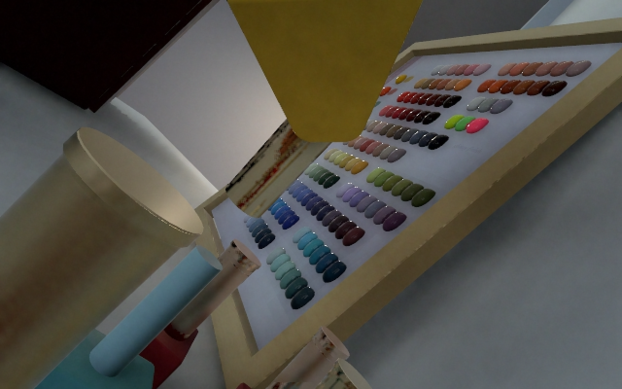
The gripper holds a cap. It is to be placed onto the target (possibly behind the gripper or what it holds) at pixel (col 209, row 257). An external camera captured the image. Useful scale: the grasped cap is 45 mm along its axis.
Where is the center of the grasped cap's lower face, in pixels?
(243, 201)

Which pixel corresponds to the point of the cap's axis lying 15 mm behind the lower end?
(279, 162)

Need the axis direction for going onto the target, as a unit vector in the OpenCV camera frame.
[-0.70, 0.71, -0.06]

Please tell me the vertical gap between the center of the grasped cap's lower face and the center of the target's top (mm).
16.4 mm

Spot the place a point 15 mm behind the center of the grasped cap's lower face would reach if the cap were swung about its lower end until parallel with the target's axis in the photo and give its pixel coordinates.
(281, 163)

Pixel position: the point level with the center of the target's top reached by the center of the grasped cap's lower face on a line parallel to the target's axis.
(201, 244)

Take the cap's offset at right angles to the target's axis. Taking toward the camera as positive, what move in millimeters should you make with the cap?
3.8 mm

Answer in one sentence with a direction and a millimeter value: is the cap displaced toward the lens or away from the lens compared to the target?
It is displaced 3.8 mm away from the lens.

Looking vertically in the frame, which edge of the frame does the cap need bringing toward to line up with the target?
The bottom edge

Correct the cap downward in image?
Yes

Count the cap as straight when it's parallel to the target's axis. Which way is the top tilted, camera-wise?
Toward the camera.

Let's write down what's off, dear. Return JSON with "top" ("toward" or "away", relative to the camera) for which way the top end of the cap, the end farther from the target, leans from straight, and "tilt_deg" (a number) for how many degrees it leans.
{"top": "toward", "tilt_deg": 14}
